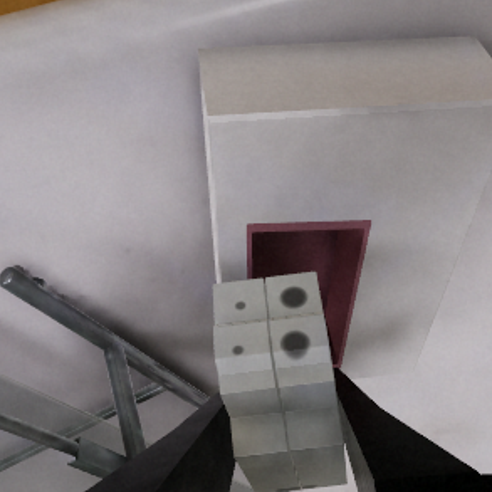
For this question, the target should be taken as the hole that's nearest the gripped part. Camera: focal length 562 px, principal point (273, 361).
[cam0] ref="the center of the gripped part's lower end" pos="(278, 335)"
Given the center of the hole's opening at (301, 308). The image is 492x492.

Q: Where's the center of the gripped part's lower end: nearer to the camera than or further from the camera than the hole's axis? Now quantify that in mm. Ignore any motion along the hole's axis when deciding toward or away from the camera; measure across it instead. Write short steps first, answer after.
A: Leading end at (278, 335), hole at (301, 308)
Gap along the axis ≈ 12.9 mm
Pushed straight in, it lands at (273, 308)
Its miss has a component of 6.4 px nearer to the camera
Scale that way ≈ 1.72 px/mm
Offset = 6.4 / 1.72 = 3.7 mm
Answer: 3.7 mm nearer

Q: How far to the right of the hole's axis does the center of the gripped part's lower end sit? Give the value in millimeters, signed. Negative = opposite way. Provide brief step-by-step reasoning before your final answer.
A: Leading end at (278, 335), hole at (301, 308)
Gap along the axis ≈ 12.9 mm
Pushed straight in, it lands at (273, 308)
Its miss has a component of 28.0 px to the left
Scale that way ≈ 2.66 px/mm
Offset = 28.0 / 2.66 = 10.5 mm
Answer: -10.5

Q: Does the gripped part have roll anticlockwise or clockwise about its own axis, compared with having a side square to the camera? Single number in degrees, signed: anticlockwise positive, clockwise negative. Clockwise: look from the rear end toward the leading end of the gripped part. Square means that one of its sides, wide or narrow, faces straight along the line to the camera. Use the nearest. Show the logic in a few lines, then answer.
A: Across its leading end, its midline runs from (234, 342) to (322, 327)
Square to the camera, that would run from (233, 340) to (322, 329)
So it's rolled about 4° anticlockwise
Answer: +4

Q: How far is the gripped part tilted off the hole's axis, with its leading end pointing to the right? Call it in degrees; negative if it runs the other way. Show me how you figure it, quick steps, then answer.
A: Leading end at (278, 335)
50 mm back along its center line: (294, 465)
If it were straight, that would be at (303, 460)
The difference has a component of 10.2 px to the left
At about 3.2 px/mm, that's 10.2 / 3.2 = 3.2 mm
Its rear end leans asin(3.2 / 50) = 4° that way, so its leading end points to the right
Answer: +4

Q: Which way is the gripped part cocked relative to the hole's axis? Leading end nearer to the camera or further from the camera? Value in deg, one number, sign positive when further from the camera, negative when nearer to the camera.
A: -3

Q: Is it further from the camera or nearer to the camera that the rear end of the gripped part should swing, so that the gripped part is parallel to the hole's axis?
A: nearer

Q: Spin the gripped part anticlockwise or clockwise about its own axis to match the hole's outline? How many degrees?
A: 10° clockwise

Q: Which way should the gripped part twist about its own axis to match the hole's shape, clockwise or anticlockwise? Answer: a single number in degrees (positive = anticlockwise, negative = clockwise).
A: -10

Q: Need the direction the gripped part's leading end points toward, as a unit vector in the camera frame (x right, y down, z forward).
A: [-0.10, -0.85, 0.52]

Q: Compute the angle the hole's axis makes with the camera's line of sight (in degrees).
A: 50
